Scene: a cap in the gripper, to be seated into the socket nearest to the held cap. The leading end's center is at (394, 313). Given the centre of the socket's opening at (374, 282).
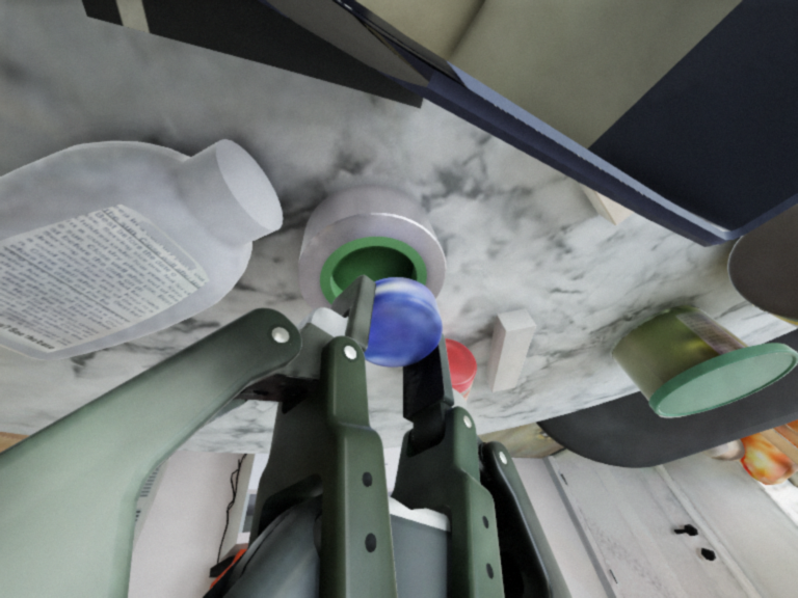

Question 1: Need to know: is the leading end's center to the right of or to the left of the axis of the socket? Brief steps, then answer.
Leading end at (394, 313), socket at (374, 282)
Gap along the axis ≈ 19.7 mm
Pushed straight in, it lands at (389, 285)
Its miss has a component of 14.0 px to the right
Scale that way ≈ 2.01 px/mm
Offset = 14.0 / 2.01 = 7.0 mm
=> right
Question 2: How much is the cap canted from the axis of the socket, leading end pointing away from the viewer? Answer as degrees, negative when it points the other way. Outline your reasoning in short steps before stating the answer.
If it were straight, the cap would be seen about 46° from end-on
It's seen about 37° from end-on
Its tail end leans 46 - 37 = 9° toward the viewer, so its leading end points away from the viewer
=> +9
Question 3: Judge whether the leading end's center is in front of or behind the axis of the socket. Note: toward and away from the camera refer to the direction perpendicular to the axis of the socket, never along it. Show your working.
Leading end at (394, 313), socket at (374, 282)
Gap along the axis ≈ 19.7 mm
Pushed straight in, it lands at (389, 285)
Its miss has a component of 5.2 px away from the viewer
Scale that way ≈ 1.54 px/mm
Offset = 5.2 / 1.54 = 3.4 mm
=> behind
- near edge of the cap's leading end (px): (390, 276)
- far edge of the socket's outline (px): (380, 312)
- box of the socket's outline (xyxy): [330, 246, 417, 312]
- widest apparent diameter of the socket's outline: 87 px
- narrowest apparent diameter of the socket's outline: 66 px
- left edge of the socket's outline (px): (331, 289)
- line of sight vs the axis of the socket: 40°
